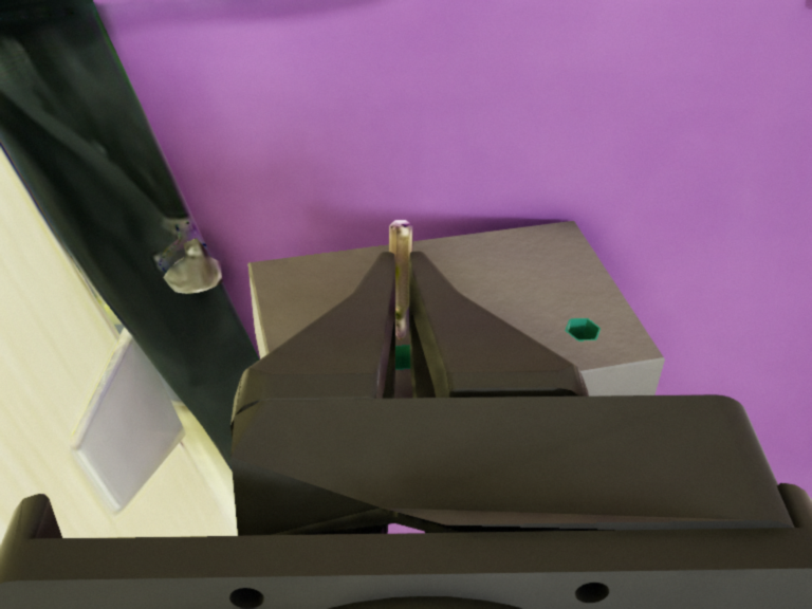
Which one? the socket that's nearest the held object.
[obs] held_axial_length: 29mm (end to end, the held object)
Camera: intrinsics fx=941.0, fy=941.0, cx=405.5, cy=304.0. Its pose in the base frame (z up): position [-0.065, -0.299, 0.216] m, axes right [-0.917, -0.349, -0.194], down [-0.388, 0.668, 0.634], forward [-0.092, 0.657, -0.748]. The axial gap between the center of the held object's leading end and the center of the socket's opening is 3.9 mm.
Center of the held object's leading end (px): [400, 338]
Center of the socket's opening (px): [402, 357]
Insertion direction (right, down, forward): [-0.03, 0.76, 0.65]
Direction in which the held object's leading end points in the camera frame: [-0.01, 0.84, 0.55]
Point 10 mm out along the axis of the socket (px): [403, 324]
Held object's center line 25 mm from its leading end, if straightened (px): [403, 250]
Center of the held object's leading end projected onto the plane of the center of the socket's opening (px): [400, 350]

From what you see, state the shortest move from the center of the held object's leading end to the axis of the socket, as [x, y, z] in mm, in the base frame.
[-0.9, -0.3, 1.9]

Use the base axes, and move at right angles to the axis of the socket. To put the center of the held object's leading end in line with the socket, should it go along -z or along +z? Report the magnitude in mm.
+z, 1.9 mm

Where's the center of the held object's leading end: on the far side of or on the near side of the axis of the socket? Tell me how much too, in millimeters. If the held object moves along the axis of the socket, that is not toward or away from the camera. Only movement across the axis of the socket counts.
Far side, 2.0 mm

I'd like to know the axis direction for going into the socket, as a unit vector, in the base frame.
[-0.33, 0.94, 0.00]

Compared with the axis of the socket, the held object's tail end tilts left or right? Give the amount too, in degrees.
Left, 1.4°

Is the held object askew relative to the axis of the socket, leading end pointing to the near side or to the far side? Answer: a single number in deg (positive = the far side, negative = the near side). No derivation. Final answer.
-7.5

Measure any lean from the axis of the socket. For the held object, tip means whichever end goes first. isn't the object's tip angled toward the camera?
yes
